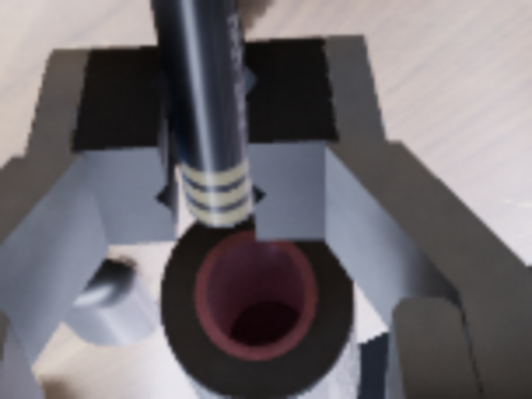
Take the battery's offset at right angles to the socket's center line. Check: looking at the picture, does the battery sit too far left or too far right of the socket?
Too far left
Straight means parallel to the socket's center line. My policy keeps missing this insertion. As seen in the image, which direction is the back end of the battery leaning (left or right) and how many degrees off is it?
Right, 6 degrees
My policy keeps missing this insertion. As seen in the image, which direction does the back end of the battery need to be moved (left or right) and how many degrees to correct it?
Left, 6 degrees
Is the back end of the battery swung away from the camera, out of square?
Yes
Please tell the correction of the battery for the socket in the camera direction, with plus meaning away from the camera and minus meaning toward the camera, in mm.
-6 mm
